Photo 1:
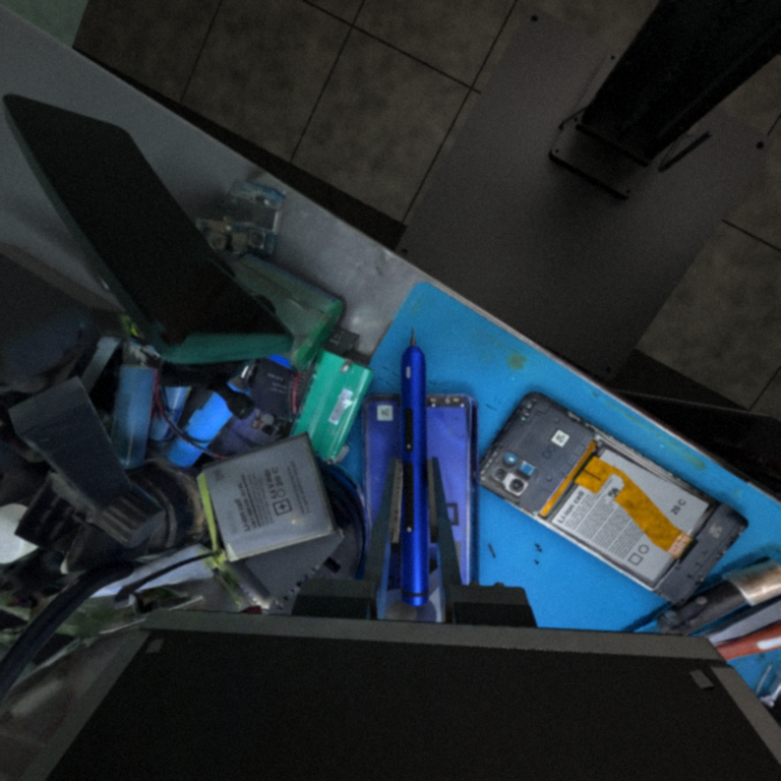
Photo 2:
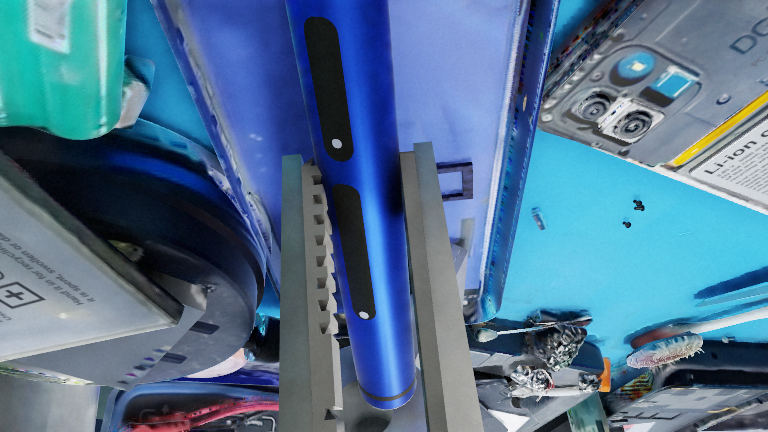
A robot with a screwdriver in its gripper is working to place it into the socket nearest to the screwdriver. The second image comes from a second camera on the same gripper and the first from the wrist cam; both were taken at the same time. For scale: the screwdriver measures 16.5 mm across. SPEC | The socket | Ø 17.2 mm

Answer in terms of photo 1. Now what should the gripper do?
Tilt the screwdriver's back end 13 degrees to the near side, pivoting on its leading end. Move the screwdriver 7.8 mm left and 3.9 mm to the near side. Then slide it straight in.
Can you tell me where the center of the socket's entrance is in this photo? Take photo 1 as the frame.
(401, 612)
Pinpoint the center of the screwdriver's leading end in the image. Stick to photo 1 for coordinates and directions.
(415, 600)
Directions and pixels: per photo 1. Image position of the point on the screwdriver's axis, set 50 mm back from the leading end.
(414, 511)
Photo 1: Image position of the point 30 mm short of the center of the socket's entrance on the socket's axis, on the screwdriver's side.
(400, 563)
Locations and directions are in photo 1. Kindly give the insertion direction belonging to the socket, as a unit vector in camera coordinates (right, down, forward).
[0.02, 0.99, 0.10]
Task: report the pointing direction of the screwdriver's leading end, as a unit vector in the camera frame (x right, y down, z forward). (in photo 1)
[0.00, 0.99, -0.12]
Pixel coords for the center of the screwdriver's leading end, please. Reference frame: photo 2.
(388, 386)
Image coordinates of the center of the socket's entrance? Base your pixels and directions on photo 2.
(363, 408)
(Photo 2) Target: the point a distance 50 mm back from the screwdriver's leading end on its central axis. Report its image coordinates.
(372, 265)
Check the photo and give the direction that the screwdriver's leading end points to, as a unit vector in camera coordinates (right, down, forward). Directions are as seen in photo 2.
[0.08, 0.75, 0.66]
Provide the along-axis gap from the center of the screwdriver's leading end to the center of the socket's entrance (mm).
4.2 mm
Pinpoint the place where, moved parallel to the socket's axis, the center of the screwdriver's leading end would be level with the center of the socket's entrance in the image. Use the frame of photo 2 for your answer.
(388, 391)
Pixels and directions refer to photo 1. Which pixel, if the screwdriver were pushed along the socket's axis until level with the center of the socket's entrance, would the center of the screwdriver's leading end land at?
(415, 607)
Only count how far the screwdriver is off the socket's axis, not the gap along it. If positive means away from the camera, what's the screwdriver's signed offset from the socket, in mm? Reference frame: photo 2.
+3.0 mm
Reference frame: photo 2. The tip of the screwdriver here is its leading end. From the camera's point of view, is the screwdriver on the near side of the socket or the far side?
The far side.
